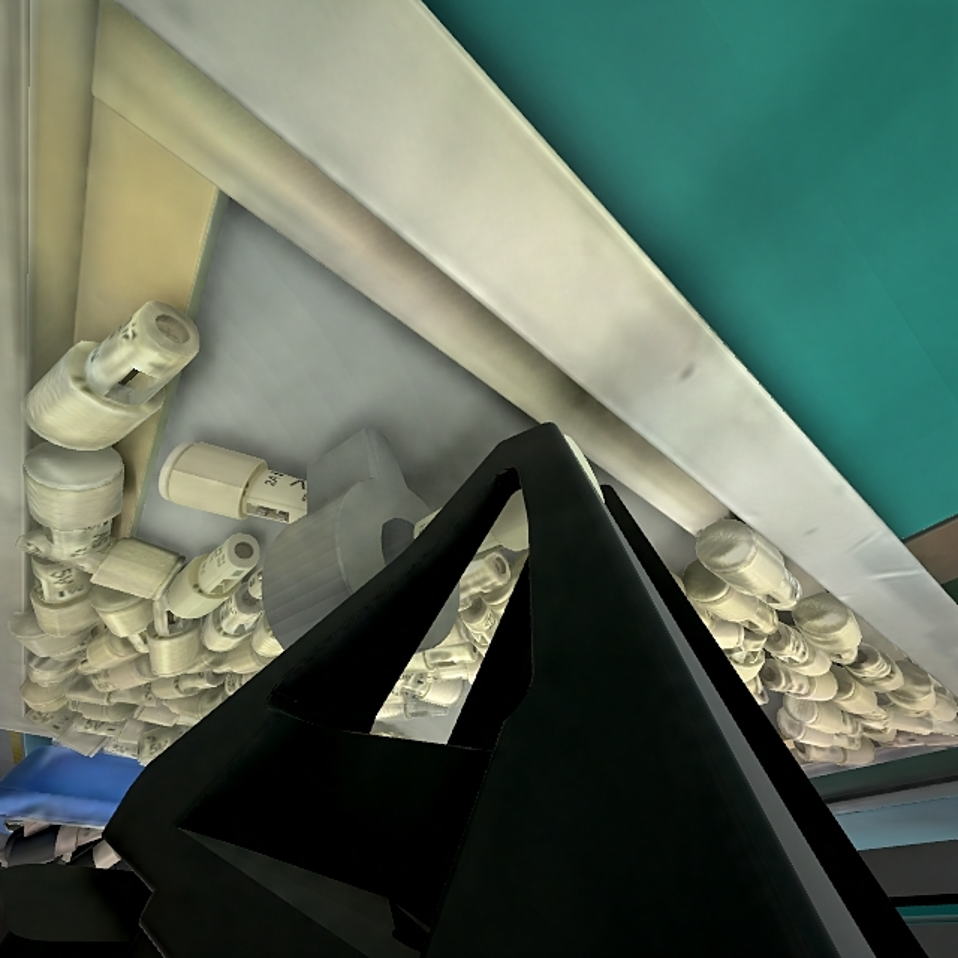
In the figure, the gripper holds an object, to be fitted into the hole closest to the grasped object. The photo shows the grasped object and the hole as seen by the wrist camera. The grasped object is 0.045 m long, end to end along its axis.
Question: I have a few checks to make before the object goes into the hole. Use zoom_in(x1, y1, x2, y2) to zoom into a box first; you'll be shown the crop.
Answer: zoom_in(330, 350, 690, 710)
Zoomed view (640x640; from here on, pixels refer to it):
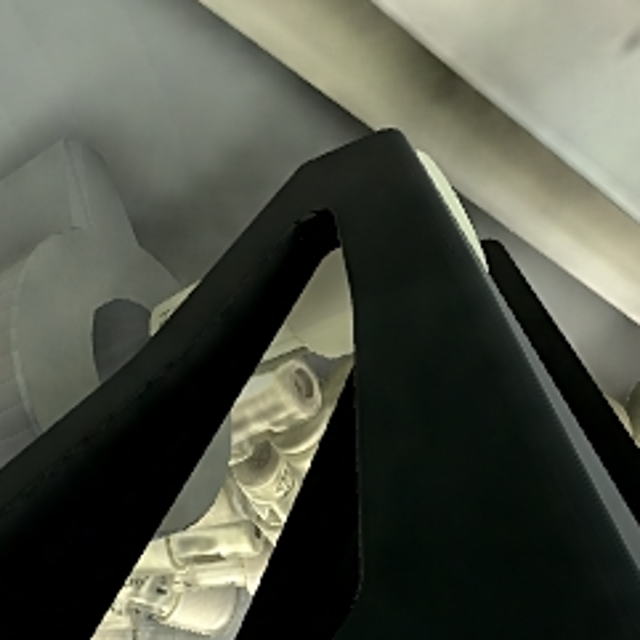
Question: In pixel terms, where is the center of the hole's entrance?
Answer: (141, 366)
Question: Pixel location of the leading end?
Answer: (176, 350)
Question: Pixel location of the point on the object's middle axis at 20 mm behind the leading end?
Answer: (287, 297)
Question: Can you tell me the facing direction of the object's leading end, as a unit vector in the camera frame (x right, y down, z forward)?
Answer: [-0.80, 0.44, 0.41]
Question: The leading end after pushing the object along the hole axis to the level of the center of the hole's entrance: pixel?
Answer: (143, 366)
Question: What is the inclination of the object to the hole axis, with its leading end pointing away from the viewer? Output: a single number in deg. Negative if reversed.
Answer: +3.3
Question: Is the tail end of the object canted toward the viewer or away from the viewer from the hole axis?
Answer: Toward
